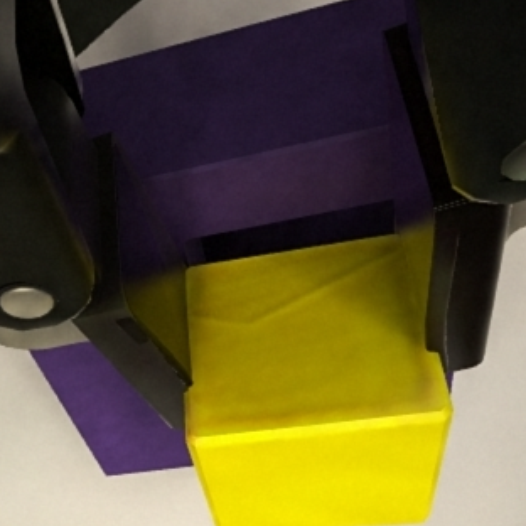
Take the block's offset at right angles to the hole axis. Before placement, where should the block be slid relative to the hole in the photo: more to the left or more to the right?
It should be slid more to the right.
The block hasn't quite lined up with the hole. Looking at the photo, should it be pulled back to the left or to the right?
It should be pulled back to the right.
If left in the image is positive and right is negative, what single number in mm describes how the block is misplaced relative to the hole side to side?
+2 mm
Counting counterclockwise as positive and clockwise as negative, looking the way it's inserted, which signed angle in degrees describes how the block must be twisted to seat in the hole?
2.2°
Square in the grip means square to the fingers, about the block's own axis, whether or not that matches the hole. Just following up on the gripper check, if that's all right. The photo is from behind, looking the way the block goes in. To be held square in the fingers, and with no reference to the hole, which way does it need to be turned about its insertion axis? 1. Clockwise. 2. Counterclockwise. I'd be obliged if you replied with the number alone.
2
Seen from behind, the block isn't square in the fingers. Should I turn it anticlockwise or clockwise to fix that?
anticlockwise
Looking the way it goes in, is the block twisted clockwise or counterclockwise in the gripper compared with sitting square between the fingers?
It's twisted clockwise in the gripper.
